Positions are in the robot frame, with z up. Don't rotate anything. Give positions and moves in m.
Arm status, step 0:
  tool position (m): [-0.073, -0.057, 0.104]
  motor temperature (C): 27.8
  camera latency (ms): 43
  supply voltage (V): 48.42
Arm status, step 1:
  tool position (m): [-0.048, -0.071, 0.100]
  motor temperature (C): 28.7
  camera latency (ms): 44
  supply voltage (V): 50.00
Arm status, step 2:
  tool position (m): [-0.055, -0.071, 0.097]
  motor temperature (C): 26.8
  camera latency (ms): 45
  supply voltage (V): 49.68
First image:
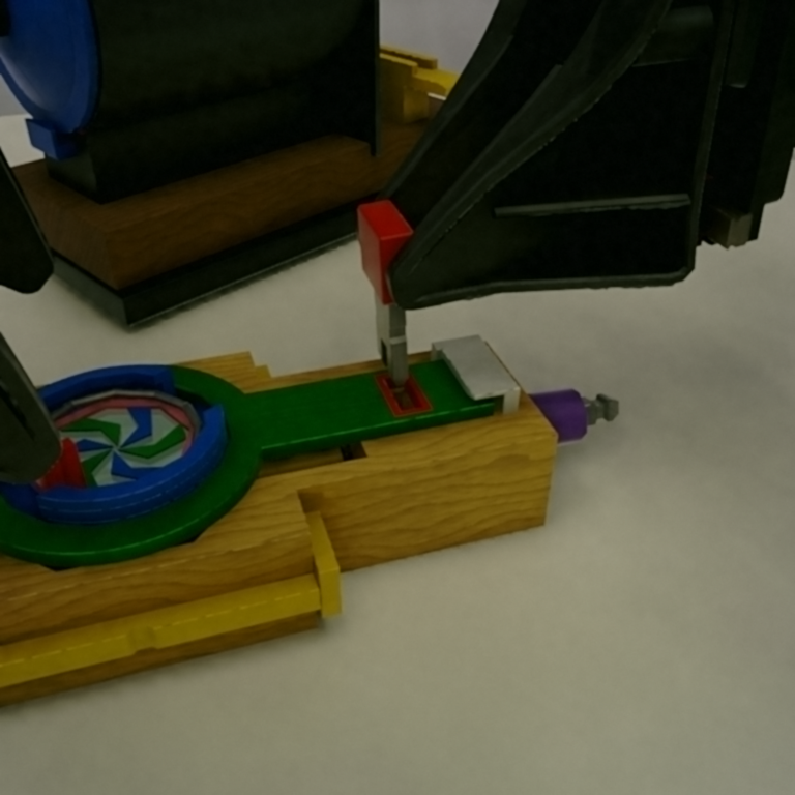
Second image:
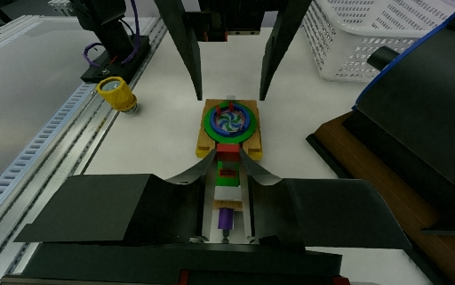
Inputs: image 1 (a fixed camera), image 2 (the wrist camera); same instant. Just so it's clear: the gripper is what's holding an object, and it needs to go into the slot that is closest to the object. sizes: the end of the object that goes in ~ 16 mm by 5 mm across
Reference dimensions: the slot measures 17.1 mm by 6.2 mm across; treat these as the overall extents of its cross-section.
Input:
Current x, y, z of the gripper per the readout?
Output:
[-0.055, -0.071, 0.097]
